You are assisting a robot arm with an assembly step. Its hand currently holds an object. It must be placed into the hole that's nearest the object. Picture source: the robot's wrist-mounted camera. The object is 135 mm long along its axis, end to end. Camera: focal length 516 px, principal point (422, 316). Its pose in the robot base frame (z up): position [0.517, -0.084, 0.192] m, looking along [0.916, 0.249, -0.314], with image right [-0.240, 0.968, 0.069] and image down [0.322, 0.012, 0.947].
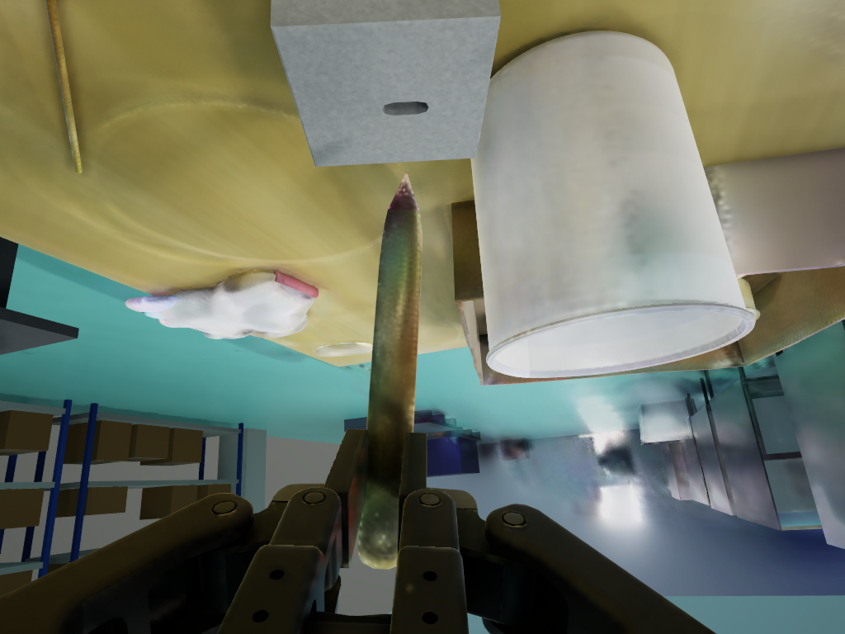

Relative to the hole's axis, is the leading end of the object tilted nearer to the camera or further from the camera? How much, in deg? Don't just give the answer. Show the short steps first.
Leading end at (406, 173)
50 mm back along its center line: (397, 302)
If it were straight, that would be at (414, 299)
The difference has a component of 2.8 px further from the camera
At about 1.01 px/mm, that's 2.8 / 1.01 = 2.8 mm
Its back end leans asin(2.8 / 50) = 3° that way, so its leading end points nearer to the camera
Final answer: nearer, 3 deg
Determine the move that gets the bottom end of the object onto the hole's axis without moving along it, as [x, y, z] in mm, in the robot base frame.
[-0.2, 1.5, 0.0]
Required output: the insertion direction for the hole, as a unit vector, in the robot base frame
[0.00, 0.00, -1.00]
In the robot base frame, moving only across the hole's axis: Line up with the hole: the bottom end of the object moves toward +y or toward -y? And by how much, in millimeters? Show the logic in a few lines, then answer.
Move to the right ≈ 1.5 mm, along [-0.25, 0.97, 0.00]
Move further from the camera ≈ 0.1 mm, along [0.97, 0.25, 0.00]
y: 1.5 × 0.97 + 0.1 × 0.25 = 1.5 mm
Final answer: +y, 1.5 mm
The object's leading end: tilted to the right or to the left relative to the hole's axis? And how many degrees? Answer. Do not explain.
right, 7 deg
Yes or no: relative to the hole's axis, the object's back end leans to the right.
no
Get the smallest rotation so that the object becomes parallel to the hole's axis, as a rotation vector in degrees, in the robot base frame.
[-6, -5, 0]
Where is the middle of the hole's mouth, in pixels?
(405, 108)
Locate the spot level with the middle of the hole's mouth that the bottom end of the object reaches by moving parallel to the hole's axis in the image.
(401, 108)
